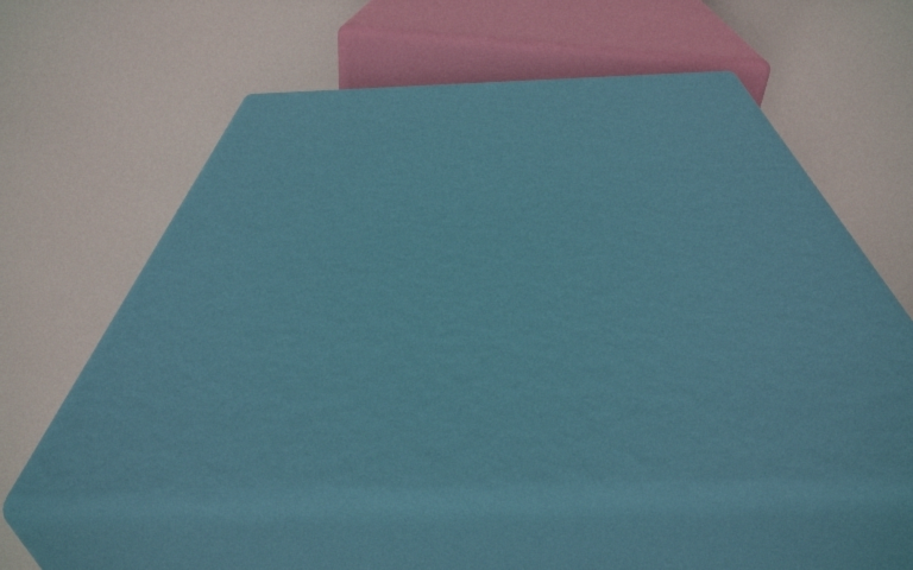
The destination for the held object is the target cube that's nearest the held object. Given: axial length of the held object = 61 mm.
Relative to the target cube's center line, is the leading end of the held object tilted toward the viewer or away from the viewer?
Toward
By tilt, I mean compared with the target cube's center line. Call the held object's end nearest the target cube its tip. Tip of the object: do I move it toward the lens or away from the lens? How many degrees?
Away from the lens, 7°
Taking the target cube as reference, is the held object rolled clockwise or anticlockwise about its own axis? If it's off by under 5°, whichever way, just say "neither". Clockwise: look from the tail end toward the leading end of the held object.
Anticlockwise
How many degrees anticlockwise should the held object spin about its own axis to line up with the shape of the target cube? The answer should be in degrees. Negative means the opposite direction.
-6
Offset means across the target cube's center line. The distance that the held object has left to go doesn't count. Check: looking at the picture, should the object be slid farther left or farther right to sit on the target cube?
Farther right
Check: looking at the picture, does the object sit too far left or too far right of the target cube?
Too far left
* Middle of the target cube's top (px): [527, 239]
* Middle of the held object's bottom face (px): [492, 274]
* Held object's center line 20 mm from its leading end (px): [495, 371]
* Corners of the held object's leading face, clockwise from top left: [242, 90], [736, 66], [674, 409], [324, 417]
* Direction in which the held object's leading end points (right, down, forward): [0.02, -0.62, 0.79]
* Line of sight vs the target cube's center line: 27°
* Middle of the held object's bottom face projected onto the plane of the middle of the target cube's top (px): [496, 239]
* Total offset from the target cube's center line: 0.0050 m
